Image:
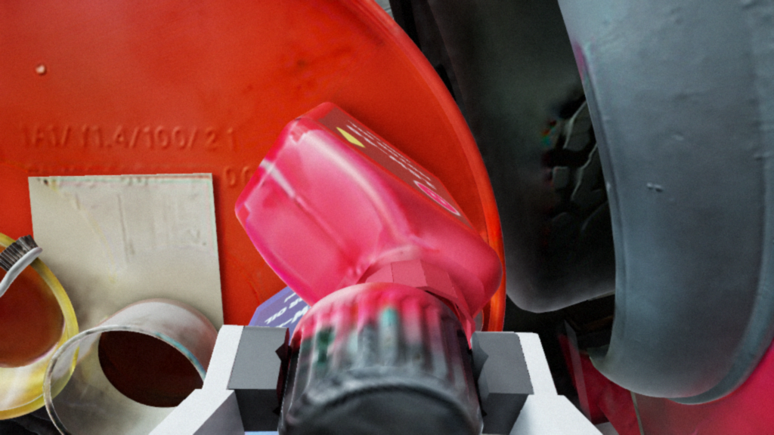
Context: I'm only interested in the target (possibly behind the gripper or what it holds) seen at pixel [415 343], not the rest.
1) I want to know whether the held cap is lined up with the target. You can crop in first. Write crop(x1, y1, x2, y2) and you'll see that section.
crop(160, 40, 550, 430)
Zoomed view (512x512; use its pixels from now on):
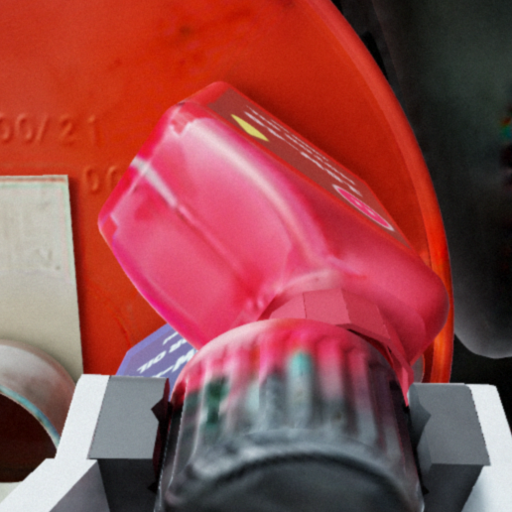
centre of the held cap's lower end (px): (287, 417)
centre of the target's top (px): (335, 398)
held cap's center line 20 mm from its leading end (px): (289, 502)
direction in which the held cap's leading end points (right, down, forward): [-0.03, -0.42, 0.90]
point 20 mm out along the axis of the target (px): (344, 448)
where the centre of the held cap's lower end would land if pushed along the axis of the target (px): (284, 352)
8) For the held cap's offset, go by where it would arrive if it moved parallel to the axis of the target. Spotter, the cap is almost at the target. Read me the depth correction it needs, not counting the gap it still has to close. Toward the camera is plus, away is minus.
-13 mm
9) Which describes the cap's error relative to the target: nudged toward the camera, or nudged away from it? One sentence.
It's nudged toward the camera.
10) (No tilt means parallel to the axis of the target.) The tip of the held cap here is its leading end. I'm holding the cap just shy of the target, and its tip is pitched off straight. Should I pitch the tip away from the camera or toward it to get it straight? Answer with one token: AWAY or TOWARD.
AWAY
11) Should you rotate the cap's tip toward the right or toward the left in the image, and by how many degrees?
Toward the left, 2°
